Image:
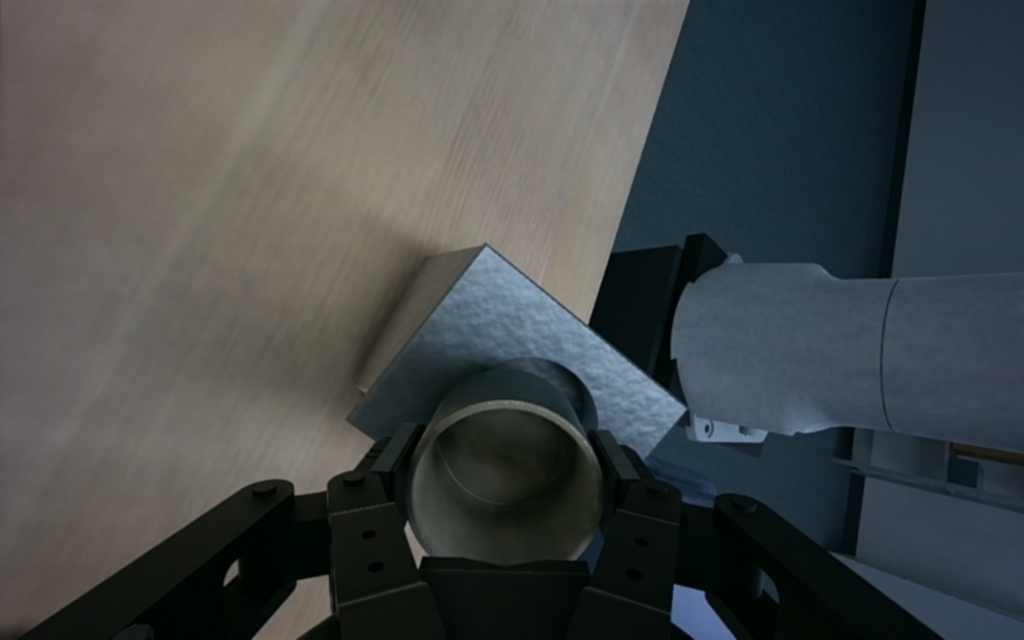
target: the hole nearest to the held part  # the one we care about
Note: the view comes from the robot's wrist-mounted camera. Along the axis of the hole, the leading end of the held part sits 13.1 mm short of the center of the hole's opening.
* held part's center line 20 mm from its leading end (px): (504, 466)
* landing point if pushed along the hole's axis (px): (503, 427)
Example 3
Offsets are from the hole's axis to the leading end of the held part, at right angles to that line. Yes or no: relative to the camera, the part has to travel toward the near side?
No
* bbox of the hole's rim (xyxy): [452, 357, 598, 496]
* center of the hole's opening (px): (526, 428)
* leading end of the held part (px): (505, 441)
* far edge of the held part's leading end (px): (520, 510)
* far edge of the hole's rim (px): (540, 495)
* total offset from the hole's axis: 9.1 mm
